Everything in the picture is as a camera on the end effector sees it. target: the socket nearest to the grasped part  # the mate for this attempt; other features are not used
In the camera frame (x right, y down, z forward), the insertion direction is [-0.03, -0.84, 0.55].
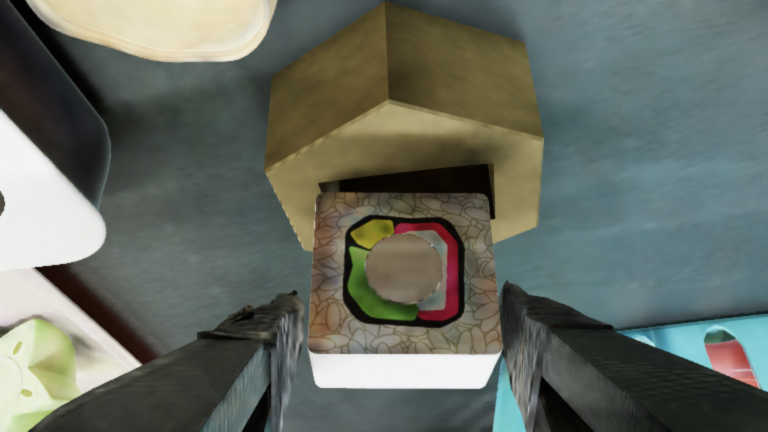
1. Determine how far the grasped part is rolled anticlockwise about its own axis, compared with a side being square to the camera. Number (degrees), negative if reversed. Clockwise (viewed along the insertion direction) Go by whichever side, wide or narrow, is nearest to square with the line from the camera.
-2.7
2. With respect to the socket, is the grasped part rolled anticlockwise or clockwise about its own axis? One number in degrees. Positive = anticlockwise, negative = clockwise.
-9.7
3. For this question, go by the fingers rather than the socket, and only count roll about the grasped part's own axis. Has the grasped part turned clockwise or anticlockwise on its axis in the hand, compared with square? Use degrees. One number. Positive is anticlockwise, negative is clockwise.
1.0
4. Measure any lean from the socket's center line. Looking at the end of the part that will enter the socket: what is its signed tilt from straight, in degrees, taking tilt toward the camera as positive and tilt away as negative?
1.8°
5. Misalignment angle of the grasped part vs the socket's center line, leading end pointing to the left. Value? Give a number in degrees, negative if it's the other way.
-1.5
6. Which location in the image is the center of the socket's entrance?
[410, 201]
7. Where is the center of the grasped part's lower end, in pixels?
[400, 217]
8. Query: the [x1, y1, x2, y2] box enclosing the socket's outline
[317, 161, 495, 236]
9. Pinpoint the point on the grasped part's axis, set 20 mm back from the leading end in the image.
[401, 298]
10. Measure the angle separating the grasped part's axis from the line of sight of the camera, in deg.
59.0
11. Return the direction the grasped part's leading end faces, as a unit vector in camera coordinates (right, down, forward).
[0.00, -0.86, 0.52]
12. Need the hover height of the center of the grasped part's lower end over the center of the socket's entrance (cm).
0.4
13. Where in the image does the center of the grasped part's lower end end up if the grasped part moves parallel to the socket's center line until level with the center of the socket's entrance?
[399, 202]
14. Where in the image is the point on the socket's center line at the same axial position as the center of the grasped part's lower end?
[411, 217]
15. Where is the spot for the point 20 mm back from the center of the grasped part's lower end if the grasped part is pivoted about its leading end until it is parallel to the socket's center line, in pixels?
[404, 296]
